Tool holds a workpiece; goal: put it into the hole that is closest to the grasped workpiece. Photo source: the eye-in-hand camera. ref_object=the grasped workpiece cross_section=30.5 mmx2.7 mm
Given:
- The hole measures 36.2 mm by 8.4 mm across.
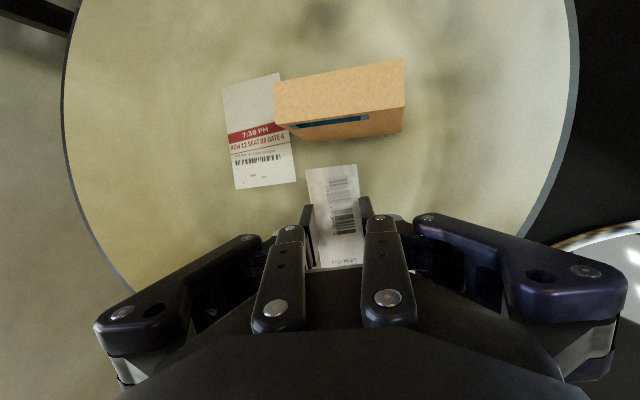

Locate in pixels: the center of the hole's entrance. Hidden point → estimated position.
(328, 122)
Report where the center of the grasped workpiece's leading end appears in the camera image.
(330, 166)
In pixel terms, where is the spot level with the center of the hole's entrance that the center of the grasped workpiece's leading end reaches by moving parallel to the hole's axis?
(328, 126)
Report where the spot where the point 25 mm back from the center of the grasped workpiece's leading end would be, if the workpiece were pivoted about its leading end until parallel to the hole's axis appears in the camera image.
(332, 208)
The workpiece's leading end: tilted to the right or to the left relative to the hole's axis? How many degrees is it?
4 degrees left
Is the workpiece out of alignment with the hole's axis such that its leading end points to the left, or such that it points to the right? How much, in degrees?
4 degrees left
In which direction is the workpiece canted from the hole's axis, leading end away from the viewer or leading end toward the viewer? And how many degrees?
6 degrees toward
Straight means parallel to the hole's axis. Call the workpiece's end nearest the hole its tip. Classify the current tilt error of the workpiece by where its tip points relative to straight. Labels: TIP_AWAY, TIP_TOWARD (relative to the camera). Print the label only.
TIP_TOWARD
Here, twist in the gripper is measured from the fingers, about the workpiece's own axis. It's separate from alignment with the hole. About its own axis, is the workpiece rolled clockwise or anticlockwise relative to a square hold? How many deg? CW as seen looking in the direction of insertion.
2 degrees anticlockwise
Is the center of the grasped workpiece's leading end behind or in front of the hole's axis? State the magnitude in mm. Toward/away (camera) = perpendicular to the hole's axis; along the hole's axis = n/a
9.8 mm behind
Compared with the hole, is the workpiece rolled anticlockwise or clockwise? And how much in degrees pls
10 degrees clockwise
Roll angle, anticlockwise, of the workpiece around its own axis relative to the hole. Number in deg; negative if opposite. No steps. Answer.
-10
